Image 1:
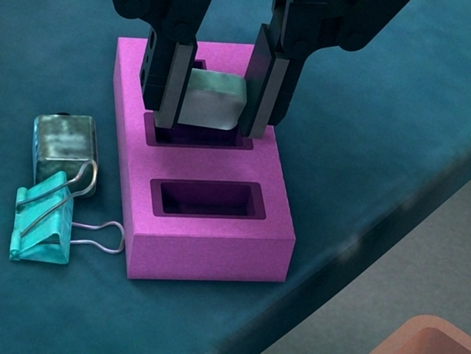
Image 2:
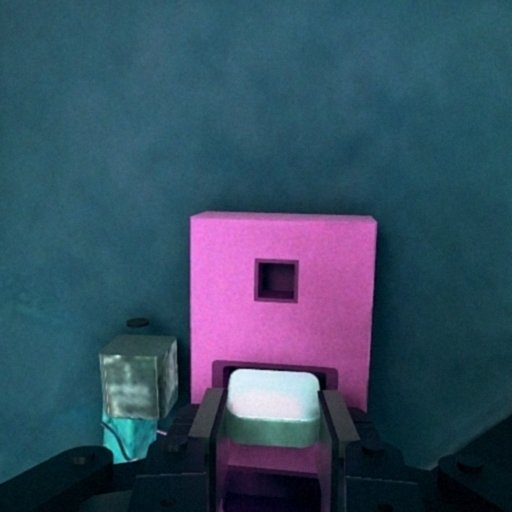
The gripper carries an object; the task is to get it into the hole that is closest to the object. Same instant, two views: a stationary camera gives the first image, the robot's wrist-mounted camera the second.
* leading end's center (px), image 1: (199, 115)
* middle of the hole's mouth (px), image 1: (198, 130)
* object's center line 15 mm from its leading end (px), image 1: (209, 91)
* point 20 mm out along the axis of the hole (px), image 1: (205, 89)
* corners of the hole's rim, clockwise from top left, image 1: (153, 115), (239, 119), (244, 146), (156, 143)
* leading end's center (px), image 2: (273, 383)
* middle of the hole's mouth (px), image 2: (273, 392)
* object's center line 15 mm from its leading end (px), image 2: (272, 415)
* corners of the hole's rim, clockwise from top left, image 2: (223, 365), (326, 372), (324, 419), (222, 411)
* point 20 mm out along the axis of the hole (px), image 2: (265, 422)
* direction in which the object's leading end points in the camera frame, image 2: [0.05, -0.38, 0.93]
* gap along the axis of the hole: 3.6 mm
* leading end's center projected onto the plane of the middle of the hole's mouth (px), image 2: (274, 379)
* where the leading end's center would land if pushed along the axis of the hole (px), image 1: (198, 123)
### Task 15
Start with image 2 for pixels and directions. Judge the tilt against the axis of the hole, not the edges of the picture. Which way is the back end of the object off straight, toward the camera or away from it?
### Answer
Away from the camera, by 11°.
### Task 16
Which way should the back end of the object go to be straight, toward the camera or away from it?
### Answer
Toward the camera, by 11°.
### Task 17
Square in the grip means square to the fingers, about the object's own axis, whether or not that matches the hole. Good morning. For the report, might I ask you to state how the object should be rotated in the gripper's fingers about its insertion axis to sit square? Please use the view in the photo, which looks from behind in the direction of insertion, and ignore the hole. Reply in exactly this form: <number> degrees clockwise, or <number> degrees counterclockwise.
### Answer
2 degrees counterclockwise
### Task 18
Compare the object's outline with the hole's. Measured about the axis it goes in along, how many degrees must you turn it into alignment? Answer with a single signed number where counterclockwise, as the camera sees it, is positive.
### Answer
+2 degrees
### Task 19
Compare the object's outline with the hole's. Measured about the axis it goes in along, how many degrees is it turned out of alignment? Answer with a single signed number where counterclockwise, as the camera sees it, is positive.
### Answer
-2 degrees
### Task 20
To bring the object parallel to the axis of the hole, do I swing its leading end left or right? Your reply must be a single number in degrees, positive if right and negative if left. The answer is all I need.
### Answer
8
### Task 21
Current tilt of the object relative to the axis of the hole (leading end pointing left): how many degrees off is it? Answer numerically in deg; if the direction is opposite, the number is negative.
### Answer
8
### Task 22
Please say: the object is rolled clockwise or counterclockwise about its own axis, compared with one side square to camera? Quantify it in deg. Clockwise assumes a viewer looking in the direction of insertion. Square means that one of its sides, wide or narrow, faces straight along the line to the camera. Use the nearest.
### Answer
1° clockwise
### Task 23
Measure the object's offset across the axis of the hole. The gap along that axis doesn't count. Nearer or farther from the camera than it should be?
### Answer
nearer
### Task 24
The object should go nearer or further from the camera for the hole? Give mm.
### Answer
Further, 4.4 mm.
